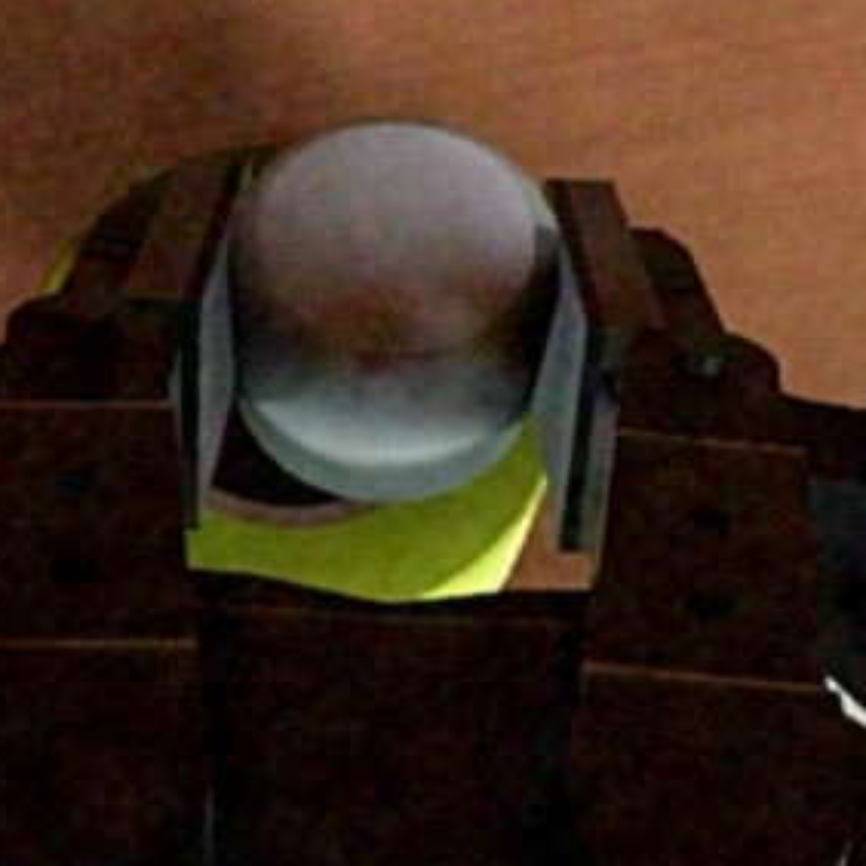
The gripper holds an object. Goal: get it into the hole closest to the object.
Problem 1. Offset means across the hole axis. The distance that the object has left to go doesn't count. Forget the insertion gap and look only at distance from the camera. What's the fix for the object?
Move it away from the camera.
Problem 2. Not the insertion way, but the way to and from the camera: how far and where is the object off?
1.1 mm too close to the camera
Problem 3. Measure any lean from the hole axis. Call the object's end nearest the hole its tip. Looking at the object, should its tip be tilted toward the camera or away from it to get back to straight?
away
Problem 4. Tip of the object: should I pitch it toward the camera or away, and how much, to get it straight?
Away, 5°
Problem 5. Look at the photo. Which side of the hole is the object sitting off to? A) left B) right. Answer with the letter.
B
